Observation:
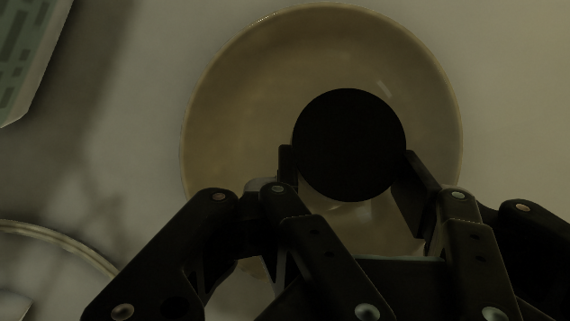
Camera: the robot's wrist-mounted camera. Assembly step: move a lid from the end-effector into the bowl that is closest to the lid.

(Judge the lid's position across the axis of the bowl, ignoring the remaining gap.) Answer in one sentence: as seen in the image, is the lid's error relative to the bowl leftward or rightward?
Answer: Its error is rightward.
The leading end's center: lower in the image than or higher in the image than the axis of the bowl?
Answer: Higher
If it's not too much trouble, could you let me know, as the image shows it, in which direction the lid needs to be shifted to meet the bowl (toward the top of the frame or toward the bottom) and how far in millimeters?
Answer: Toward the bottom of the frame, 6 mm
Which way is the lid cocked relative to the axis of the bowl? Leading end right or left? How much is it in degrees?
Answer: Left, 0.9°
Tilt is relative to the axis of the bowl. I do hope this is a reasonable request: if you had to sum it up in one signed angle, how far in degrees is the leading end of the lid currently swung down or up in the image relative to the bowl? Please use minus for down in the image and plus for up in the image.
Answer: -21.0°
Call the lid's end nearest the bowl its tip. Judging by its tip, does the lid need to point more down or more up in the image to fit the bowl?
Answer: up
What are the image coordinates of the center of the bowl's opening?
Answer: (324, 158)
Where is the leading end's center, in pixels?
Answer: (342, 149)
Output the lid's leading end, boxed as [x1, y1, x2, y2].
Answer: [289, 98, 394, 203]
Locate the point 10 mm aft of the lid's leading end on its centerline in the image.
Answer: (347, 145)
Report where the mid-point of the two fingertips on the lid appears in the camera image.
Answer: (343, 165)
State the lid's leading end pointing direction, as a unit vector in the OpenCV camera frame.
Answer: [-0.08, 0.14, 0.99]
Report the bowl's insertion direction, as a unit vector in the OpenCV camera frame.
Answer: [-0.06, -0.22, 0.97]
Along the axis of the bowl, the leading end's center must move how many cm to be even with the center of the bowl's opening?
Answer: 0.9 cm
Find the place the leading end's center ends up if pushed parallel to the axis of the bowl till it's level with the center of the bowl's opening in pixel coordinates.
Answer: (338, 146)
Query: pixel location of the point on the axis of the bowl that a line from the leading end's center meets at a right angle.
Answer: (327, 163)
